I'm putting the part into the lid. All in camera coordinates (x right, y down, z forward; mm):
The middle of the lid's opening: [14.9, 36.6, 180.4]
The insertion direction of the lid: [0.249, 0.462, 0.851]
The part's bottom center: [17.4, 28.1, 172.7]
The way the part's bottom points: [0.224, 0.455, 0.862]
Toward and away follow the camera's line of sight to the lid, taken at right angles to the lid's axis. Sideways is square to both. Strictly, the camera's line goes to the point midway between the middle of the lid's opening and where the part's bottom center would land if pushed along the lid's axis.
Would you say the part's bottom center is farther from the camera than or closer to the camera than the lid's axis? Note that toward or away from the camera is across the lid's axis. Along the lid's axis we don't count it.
Farther

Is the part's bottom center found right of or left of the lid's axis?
Right

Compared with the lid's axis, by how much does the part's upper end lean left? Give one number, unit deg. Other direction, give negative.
-1

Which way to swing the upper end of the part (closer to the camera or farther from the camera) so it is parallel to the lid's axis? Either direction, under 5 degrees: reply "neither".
neither
